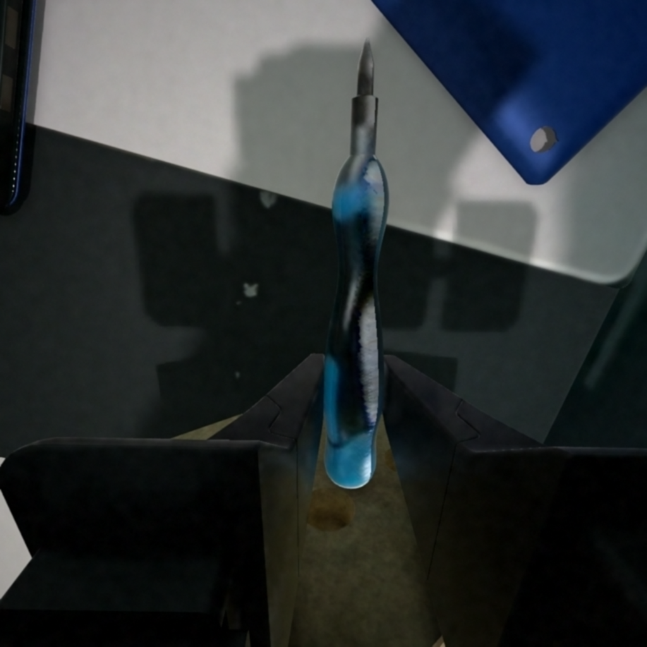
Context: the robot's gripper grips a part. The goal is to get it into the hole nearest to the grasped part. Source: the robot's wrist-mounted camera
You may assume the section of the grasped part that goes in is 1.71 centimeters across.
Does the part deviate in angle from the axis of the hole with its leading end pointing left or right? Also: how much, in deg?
1° left

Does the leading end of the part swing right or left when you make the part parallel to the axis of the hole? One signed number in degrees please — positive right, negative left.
1

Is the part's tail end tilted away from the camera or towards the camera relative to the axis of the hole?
Towards

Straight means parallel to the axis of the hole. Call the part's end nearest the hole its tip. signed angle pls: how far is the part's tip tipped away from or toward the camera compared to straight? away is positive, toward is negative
+4°

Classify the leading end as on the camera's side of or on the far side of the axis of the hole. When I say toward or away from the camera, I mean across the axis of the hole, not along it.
Far side

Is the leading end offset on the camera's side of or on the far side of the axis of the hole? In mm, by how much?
7.0 mm to the far side
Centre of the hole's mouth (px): (328, 507)
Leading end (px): (349, 474)
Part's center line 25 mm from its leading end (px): (352, 412)
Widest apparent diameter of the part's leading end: 43 px
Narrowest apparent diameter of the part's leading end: 32 px
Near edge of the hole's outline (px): (326, 530)
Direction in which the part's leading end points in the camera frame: [-0.01, 0.93, 0.36]
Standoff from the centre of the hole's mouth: 7.2 mm
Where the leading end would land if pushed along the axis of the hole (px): (348, 492)
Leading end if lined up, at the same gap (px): (328, 489)
